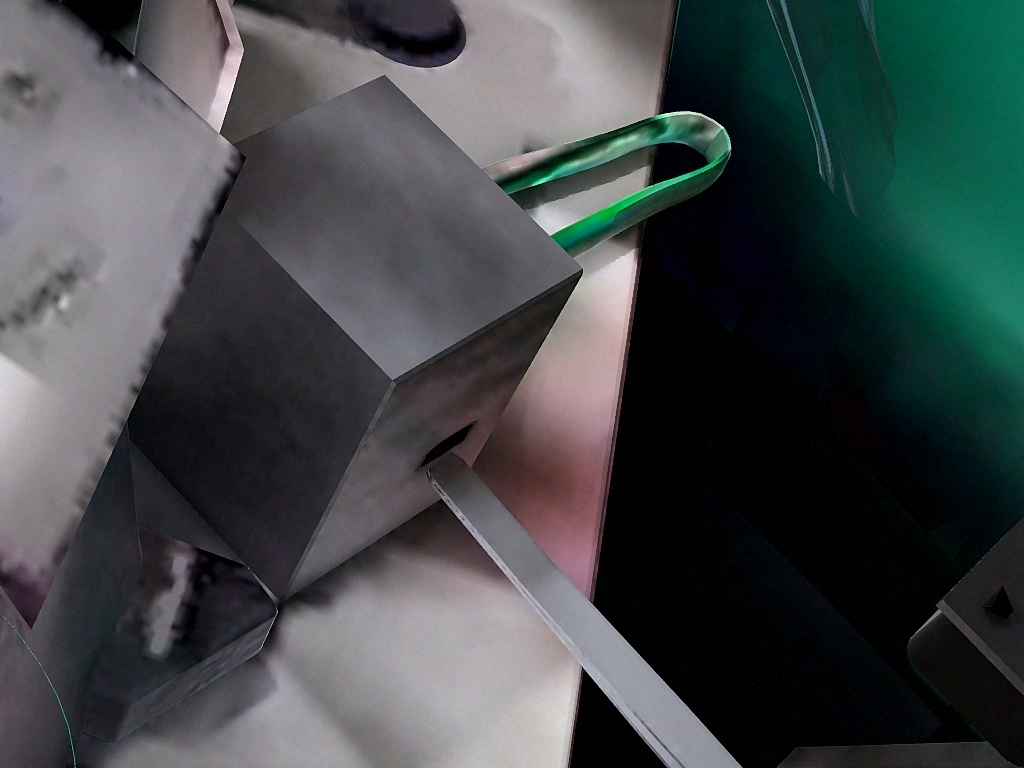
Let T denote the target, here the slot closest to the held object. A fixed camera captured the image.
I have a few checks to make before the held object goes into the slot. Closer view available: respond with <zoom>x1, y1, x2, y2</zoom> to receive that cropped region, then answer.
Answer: <zoom>340, 400, 550, 610</zoom>
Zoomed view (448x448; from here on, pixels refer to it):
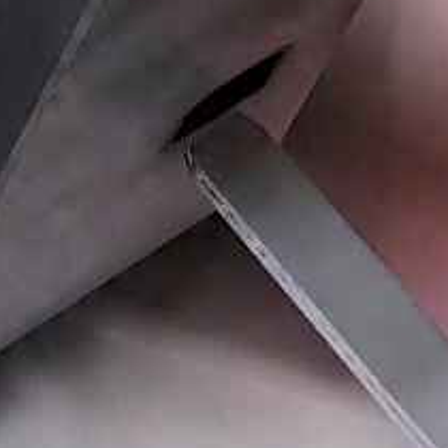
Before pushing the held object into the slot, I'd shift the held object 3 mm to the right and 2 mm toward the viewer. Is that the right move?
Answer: No. Tilt the held object's tail end 2° to the right and 9° toward the viewer, pivoting on its leading end. Then make that move, and push it straight in.
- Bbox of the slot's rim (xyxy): [171, 51, 280, 142]
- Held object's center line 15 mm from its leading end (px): x=332, y=268
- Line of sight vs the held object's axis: 84°
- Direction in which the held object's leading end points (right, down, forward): [-0.67, -0.74, 0.10]
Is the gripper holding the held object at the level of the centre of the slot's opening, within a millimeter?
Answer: Yes
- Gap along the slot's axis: 1 mm
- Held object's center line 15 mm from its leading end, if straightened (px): x=335, y=260
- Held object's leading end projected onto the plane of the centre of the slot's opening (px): x=205, y=126
